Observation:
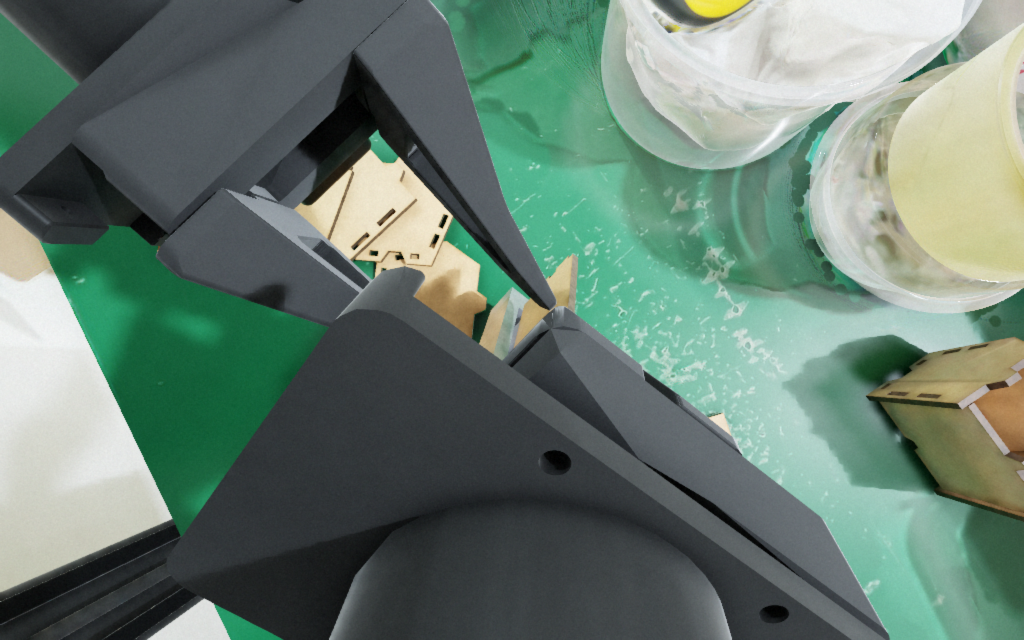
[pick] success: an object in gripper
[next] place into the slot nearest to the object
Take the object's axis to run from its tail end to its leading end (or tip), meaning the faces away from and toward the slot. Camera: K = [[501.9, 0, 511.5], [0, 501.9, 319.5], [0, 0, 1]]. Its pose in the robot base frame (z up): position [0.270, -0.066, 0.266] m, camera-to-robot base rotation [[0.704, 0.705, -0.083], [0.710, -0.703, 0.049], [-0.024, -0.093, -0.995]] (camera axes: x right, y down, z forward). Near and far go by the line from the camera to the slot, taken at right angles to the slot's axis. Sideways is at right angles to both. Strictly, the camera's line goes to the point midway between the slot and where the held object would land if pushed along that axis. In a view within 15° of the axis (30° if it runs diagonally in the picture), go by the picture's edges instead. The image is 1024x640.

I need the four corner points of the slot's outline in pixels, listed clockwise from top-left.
[518, 307], [527, 313], [511, 392], [500, 384]
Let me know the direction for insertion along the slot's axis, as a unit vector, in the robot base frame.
[0.00, -0.88, -0.47]
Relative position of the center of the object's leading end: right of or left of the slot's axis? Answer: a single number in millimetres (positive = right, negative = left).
0
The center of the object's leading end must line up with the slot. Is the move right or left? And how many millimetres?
0 mm
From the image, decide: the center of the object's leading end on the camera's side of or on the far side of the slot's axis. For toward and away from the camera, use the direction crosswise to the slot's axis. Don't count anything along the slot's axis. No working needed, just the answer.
Camera's side
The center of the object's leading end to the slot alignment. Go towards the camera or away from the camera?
Away
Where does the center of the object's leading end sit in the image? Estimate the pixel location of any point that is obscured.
[518, 340]
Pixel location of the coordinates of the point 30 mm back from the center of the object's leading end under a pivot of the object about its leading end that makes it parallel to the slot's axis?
[571, 285]
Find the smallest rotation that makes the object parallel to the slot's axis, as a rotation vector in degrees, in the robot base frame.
[-3, 0, 1]
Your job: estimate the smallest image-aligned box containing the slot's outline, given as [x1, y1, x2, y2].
[500, 307, 527, 392]
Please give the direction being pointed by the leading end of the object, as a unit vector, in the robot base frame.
[-0.02, -0.85, -0.52]
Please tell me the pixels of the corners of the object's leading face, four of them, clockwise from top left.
[524, 304], [529, 308], [512, 386], [505, 381]
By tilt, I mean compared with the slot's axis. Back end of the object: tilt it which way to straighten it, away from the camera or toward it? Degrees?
Away from the camera, 3°
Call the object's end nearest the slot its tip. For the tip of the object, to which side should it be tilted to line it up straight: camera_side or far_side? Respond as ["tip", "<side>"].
["tip", "camera_side"]
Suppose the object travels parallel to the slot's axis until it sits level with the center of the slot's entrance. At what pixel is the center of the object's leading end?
[509, 350]
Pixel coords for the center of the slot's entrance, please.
[515, 344]
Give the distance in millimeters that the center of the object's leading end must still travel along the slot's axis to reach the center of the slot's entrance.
6 mm
